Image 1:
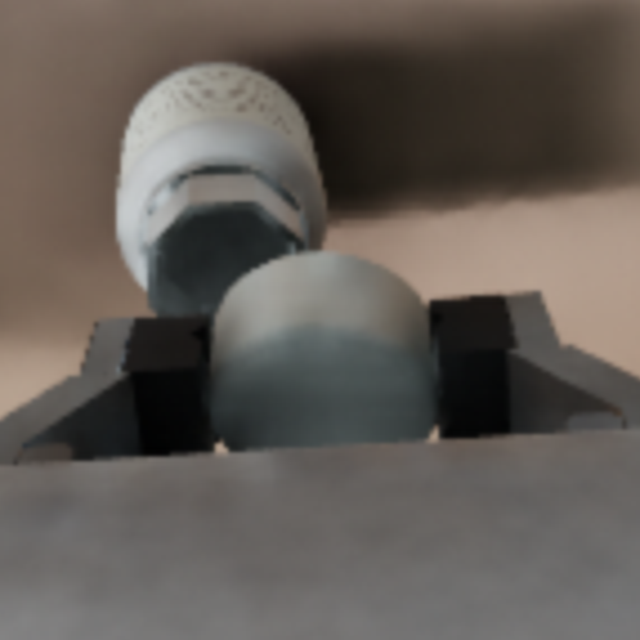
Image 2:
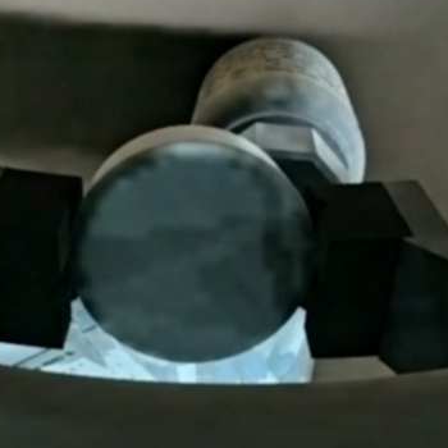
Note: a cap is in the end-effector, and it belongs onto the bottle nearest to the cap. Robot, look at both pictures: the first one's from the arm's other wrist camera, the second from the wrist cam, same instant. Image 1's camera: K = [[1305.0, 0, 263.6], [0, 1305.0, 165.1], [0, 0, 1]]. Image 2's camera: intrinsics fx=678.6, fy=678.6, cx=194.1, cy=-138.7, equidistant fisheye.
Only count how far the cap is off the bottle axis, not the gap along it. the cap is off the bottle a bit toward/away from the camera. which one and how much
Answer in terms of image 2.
toward, 4 mm
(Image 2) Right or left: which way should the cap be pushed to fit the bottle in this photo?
It should be pushed to the right.
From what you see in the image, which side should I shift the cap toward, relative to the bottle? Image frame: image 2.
The right
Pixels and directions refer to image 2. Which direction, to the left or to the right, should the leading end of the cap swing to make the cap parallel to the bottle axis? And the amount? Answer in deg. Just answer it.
Right, 7.1°
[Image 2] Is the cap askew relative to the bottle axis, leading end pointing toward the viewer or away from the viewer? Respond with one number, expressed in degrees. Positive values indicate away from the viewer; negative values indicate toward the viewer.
13.9
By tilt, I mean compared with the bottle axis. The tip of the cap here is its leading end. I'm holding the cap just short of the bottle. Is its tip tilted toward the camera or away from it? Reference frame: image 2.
Away from the camera.
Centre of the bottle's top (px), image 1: [226, 275]
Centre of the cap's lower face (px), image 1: [323, 335]
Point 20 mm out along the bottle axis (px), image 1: [230, 343]
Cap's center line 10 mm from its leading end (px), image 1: [322, 388]
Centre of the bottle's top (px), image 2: [276, 213]
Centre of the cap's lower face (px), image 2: [189, 227]
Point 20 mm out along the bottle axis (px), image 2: [278, 284]
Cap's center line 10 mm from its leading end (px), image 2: [192, 250]
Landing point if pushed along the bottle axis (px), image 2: [197, 186]
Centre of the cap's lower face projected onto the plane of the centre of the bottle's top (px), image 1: [314, 291]
